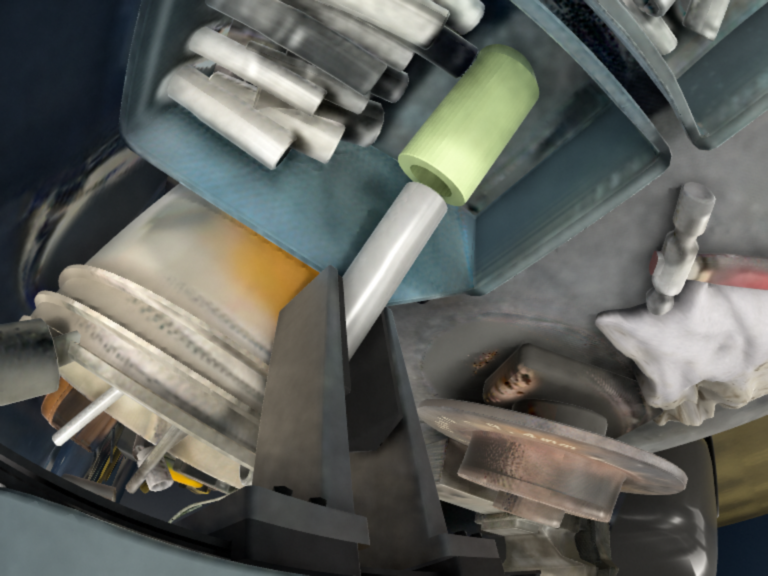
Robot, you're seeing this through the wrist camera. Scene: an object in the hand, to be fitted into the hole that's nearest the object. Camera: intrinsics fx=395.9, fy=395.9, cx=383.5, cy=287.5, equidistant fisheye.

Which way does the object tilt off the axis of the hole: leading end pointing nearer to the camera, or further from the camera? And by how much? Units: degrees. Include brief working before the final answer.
If it were straight, the object would be seen about 74° from end-on
It's seen about 68° from end-on
Its back end leans 74 - 68 = 6° nearer to the camera, so its leading end points further from the camera
Answer: 6° further

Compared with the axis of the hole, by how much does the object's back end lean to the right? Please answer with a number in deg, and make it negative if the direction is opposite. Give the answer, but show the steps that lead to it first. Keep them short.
Leading end at (427, 196)
50 mm back along its center line: (355, 303)
If it were straight, that would be at (351, 300)
The difference has a component of 4.9 px to the right
At about 2.69 px/mm, that's 4.9 / 2.69 = 1.8 mm
Its back end leans asin(1.8 / 50) = 2° that way, so its leading end points to the left
Answer: 2

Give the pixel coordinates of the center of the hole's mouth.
(430, 181)

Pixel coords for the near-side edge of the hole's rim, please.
(435, 174)

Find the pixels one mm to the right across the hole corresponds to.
2.5

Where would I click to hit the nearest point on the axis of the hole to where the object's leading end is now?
(421, 193)
